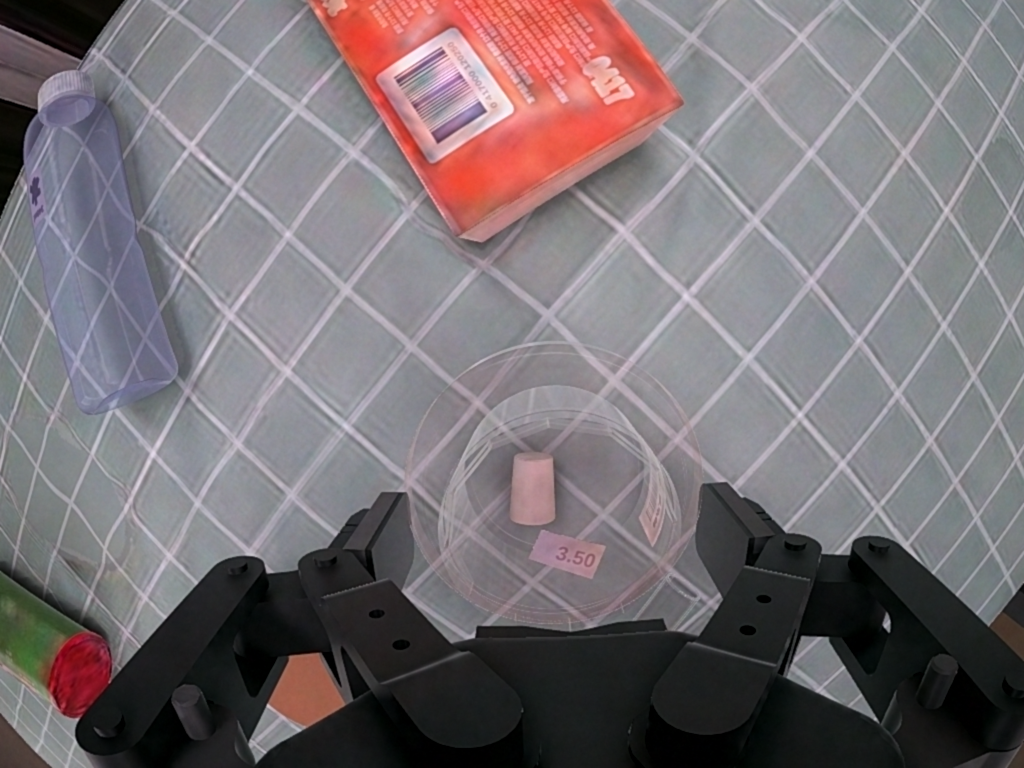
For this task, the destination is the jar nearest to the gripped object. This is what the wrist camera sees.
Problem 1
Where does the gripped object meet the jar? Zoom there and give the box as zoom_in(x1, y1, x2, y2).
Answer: zoom_in(270, 70, 790, 590)
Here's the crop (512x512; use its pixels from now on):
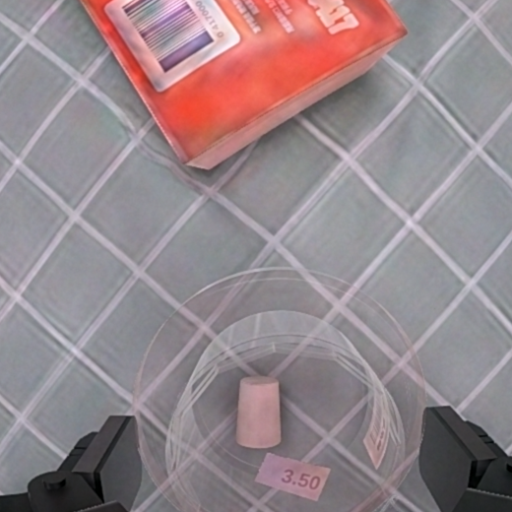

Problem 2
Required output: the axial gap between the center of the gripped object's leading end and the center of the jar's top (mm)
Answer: 10.4 mm

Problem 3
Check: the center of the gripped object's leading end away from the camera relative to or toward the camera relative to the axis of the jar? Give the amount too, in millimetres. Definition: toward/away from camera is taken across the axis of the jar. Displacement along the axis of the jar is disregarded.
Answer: Toward, 21.9 mm

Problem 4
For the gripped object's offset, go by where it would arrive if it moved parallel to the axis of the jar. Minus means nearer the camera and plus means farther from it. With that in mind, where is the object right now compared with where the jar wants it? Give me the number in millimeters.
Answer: -21.9 mm

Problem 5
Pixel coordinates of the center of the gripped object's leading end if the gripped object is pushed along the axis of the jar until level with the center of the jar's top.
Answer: (278, 398)

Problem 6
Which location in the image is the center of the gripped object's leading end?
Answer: (279, 409)

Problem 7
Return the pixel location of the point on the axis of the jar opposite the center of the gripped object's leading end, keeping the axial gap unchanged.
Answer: (287, 475)

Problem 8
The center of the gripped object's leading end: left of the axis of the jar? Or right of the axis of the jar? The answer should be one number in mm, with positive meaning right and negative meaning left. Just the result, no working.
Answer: -0.4

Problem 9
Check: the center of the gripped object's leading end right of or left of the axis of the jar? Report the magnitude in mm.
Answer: Left, 0.4 mm

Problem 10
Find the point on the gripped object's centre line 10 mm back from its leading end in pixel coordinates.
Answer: (281, 422)

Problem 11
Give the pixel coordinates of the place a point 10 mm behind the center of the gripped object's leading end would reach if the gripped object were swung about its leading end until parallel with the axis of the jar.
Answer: (280, 422)

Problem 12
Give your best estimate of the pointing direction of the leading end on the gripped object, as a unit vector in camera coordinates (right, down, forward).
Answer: [0.04, -0.16, 0.99]
